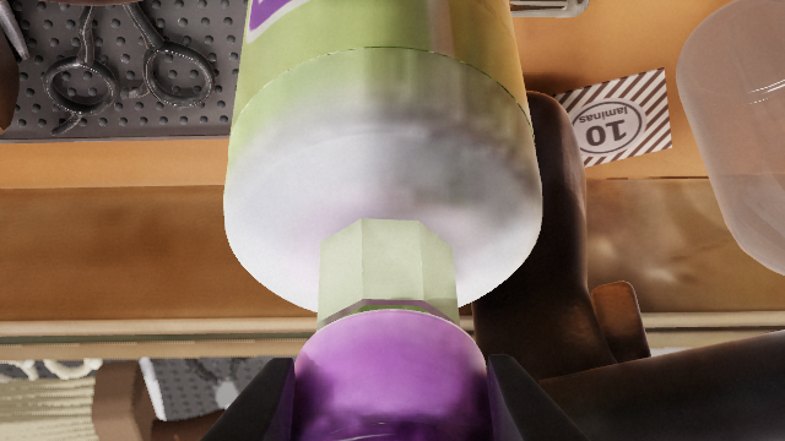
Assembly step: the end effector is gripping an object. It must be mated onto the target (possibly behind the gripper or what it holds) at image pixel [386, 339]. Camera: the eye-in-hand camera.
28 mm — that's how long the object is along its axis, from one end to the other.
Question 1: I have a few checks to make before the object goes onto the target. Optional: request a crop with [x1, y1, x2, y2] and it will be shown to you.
[260, 181, 520, 441]
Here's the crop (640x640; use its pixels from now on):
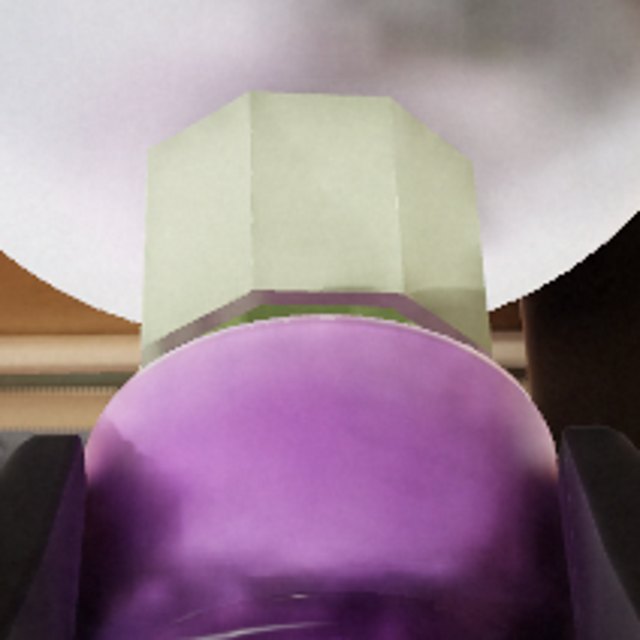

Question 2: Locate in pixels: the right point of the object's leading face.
(554, 456)

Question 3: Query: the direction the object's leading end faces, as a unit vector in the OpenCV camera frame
[-0.03, -0.68, 0.74]

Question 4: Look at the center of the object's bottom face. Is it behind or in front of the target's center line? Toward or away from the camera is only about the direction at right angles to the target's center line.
In front

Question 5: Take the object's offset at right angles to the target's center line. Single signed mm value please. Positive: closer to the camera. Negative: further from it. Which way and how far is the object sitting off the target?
2

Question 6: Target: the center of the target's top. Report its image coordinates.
(312, 391)

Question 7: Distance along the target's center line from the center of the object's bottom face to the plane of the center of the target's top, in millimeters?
6 mm

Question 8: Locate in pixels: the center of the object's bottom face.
(318, 463)

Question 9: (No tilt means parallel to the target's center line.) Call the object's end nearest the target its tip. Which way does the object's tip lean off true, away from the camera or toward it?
Away

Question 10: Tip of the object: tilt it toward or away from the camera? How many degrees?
Toward, 7.1°

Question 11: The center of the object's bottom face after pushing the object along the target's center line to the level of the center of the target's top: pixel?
(316, 376)

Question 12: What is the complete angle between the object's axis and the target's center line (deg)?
7.1°
